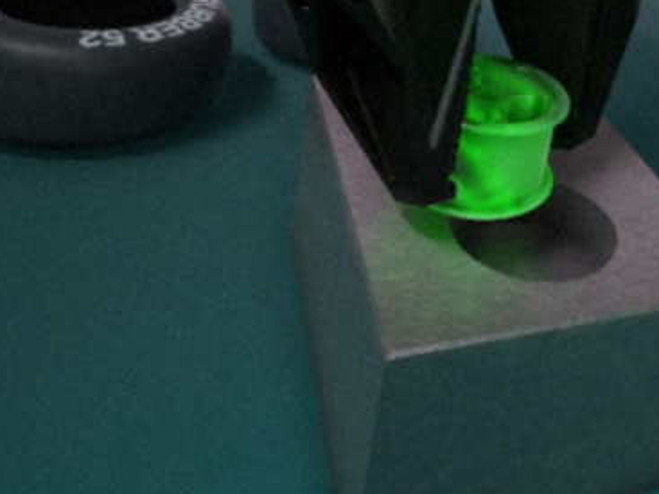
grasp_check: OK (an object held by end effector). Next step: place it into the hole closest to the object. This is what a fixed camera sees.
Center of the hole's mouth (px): [534, 224]
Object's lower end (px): [475, 172]
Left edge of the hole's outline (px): [449, 209]
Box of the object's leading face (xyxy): [395, 131, 552, 221]
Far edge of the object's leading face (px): [486, 133]
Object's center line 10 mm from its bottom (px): [487, 105]
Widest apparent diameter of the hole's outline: 171 px
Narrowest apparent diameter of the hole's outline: 100 px
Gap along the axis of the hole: 3 mm
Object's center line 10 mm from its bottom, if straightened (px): [488, 104]
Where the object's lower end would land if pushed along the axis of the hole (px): [471, 194]

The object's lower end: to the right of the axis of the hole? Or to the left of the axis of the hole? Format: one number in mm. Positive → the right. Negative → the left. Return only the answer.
-9

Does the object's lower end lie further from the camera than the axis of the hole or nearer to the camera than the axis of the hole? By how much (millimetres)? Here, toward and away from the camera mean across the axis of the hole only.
Further, 4 mm

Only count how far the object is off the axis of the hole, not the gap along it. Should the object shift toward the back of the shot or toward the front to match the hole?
Toward the front
